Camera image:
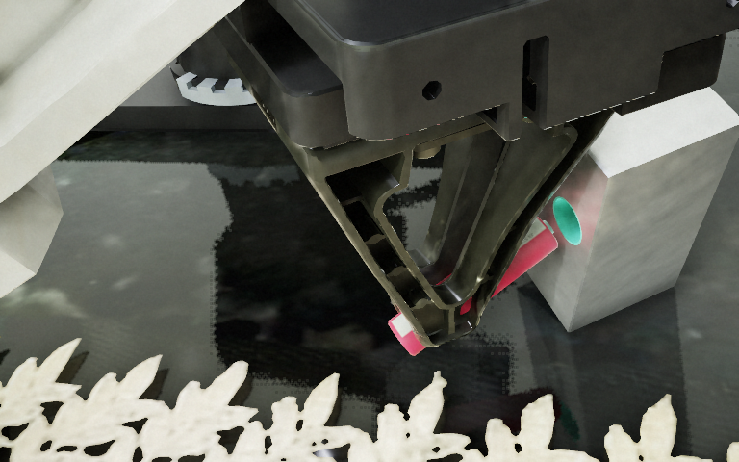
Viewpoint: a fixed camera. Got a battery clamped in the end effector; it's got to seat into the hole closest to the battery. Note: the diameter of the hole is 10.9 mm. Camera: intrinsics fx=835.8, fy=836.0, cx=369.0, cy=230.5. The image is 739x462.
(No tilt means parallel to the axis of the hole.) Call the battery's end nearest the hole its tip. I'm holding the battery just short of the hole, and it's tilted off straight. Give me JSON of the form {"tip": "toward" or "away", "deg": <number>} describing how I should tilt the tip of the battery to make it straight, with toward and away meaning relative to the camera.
{"tip": "away", "deg": 13}
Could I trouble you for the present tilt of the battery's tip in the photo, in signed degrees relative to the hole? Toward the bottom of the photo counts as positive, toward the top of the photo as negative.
-15°
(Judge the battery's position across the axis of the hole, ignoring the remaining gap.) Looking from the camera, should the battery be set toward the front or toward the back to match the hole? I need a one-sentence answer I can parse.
It should be set toward the front.
